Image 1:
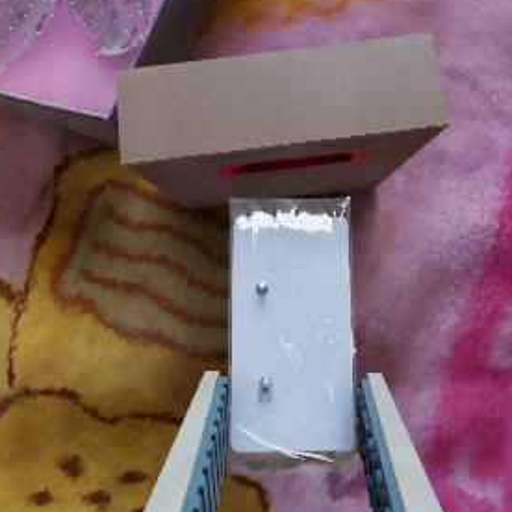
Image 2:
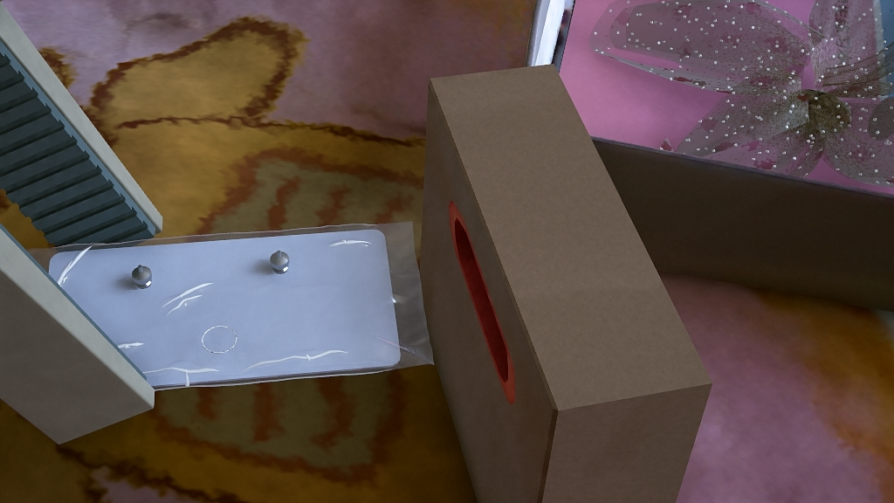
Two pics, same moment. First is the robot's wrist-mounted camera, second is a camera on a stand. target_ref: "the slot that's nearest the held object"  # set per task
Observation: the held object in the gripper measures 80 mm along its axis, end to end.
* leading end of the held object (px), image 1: [290, 197]
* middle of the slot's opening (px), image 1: [292, 163]
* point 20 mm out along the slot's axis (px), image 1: [300, 224]
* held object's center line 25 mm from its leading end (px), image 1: [290, 277]
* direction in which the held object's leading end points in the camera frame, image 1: [0.00, -0.99, 0.14]
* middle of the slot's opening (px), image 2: [480, 295]
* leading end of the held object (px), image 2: [423, 290]
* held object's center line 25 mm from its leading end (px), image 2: [298, 299]
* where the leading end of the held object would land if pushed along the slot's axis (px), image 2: [477, 282]
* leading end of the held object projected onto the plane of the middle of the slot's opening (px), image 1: [285, 163]
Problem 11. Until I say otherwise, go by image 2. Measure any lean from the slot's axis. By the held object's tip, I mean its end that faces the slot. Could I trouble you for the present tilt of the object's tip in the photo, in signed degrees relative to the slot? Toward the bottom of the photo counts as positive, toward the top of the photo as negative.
+4°
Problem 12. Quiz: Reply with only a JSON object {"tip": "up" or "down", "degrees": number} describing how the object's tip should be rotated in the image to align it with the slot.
{"tip": "up", "degrees": 4}
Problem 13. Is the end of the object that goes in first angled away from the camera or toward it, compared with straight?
toward
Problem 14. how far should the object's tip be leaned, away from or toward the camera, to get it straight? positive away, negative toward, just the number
+6°
